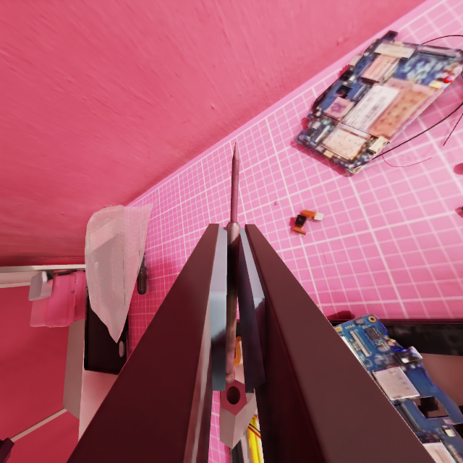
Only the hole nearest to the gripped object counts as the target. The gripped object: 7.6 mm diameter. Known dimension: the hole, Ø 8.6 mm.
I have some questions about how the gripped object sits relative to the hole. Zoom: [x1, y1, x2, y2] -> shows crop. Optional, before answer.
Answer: [170, 320, 290, 440]
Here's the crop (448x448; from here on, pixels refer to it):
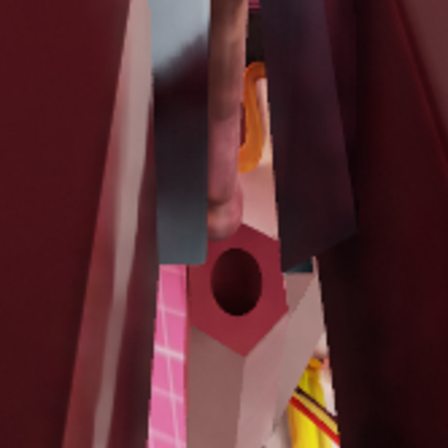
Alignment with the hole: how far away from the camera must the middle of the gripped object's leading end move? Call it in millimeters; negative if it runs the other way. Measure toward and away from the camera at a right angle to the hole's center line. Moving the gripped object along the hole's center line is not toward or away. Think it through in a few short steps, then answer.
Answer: Leading end at [215, 212], hole at [236, 280]
Gap along the axis ≈ 28.9 mm
Pushed straight in, it lands at [209, 321]
Its miss has a component of 43.6 px closer to the camera
Scale that way ≈ 8.3 px/mm
Offset = 43.6 / 8.3 = 5.3 mm
Answer: 5.3
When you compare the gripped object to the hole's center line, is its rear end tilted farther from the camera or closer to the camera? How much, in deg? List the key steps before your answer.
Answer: If it were straight, the gripped object would be seen about 26° from end-on
It's seen about 30° from end-on
Its rear end leans 30 - 26 = 4° farther from the camera, so its leading end points closer to the camera
Answer: farther, 4°
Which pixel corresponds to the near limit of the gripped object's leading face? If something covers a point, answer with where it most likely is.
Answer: [212, 245]
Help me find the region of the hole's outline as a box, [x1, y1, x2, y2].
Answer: [210, 248, 262, 316]
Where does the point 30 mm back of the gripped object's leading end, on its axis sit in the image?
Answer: [221, 48]
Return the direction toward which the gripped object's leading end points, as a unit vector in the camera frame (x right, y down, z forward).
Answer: [-0.03, 0.95, 0.30]
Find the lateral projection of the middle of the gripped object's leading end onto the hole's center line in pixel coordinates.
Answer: [245, 172]
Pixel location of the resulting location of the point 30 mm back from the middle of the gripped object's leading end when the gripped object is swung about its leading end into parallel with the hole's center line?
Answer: [223, 65]
